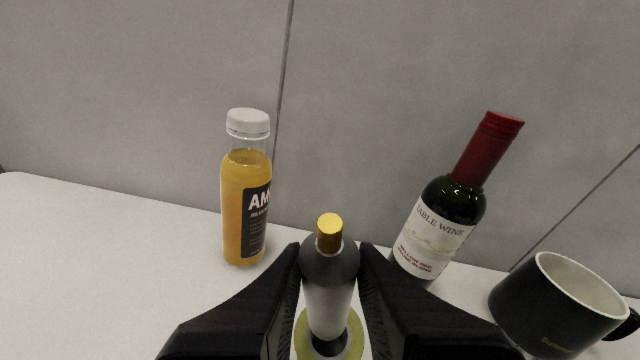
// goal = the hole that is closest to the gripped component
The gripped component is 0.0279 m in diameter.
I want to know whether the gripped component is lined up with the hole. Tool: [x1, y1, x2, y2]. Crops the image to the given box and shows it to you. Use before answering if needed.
[270, 230, 400, 360]
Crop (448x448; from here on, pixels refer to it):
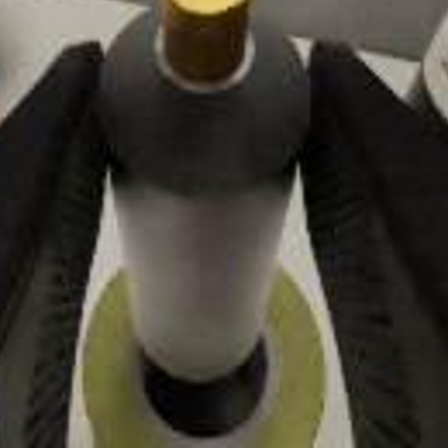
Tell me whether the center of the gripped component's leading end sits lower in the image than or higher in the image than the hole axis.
higher
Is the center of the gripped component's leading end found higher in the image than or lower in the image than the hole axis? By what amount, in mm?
higher, 6.9 mm
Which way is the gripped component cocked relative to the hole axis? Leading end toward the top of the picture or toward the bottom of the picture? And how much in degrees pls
0°
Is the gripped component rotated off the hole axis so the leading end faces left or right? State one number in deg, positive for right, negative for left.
1
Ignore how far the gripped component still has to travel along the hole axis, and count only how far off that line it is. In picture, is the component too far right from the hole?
No
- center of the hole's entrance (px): (203, 359)
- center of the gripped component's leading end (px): (197, 306)
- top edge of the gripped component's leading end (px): (196, 237)
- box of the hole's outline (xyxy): [139, 288, 267, 439]
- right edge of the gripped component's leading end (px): (262, 306)
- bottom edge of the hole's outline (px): (205, 439)
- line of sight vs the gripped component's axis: 14°
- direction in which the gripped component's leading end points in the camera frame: [0.01, 0.71, 0.70]
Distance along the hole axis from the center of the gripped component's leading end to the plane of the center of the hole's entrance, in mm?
Unclear when looking along the axis: about 10 to 32 mm. A side view would help.
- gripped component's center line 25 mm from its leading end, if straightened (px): (200, 269)
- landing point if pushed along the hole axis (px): (196, 324)
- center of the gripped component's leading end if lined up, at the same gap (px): (205, 342)
